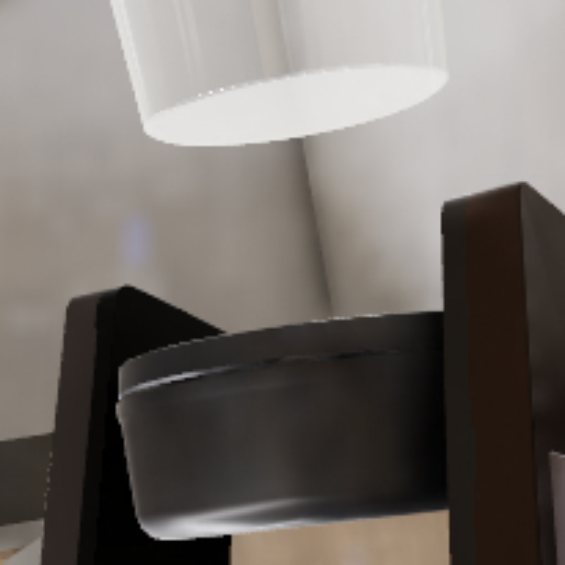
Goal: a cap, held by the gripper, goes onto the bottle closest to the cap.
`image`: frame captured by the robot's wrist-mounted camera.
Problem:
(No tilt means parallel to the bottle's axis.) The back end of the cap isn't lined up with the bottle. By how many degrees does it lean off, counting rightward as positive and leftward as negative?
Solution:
-2°
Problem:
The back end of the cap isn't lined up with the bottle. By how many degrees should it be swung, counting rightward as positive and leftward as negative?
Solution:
+2°
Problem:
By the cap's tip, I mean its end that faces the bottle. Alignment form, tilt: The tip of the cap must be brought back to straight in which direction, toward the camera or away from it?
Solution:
The tip must be brought back 5° toward the camera.
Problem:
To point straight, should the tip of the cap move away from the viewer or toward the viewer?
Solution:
toward
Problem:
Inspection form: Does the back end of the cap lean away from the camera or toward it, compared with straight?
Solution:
The back end leans 5° toward the camera.
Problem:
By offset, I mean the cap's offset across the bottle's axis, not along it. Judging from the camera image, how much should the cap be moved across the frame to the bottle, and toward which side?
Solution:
1.7 mm toward the right
